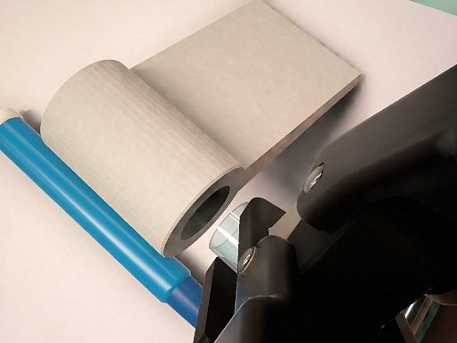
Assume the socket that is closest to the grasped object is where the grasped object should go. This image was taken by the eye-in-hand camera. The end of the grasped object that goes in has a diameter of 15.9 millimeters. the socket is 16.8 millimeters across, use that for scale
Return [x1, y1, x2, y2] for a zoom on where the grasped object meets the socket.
[150, 160, 260, 270]
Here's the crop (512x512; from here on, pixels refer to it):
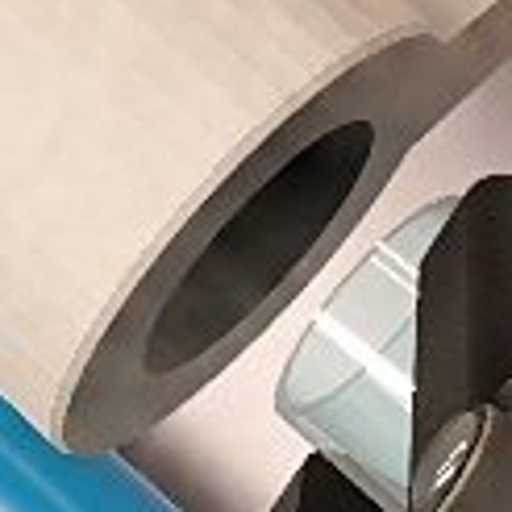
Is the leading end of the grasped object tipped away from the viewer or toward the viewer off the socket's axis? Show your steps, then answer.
If it were straight, the grasped object would be seen about 79° from end-on
It's seen about 74° from end-on
Its back end leans 79 - 74 = 5° toward the viewer, so its leading end points away from the viewer
Answer: Away
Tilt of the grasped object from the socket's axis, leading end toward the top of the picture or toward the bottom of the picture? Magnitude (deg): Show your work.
Leading end at [373, 307]
10 mm back along its center line: [510, 425]
If it were straight, that would be at [510, 430]
The difference has a component of 3.3 px toward the top of the picture
At about 18.77 px/mm, that's 3.3 / 18.77 = 0.2 mm
Its back end leans asin(0.2 / 10) = 1° that way, so its leading end points toward the bottom of the picture
Answer: Down, 1°
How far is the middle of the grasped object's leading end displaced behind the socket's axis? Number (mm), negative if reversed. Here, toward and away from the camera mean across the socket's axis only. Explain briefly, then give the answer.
Leading end at [373, 307], socket at [260, 248]
Gap along the axis ≈ 4.2 mm
Pushed straight in, it lands at [317, 257]
Its miss has a component of 48.1 px away from the viewer
Scale that way ≈ 4.38 px/mm
Offset = 48.1 / 4.38 = 11.0 mm
Answer: 11.0
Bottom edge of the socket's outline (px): [148, 373]
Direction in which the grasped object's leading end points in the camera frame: [-0.73, -0.59, 0.34]
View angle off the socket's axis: 76°
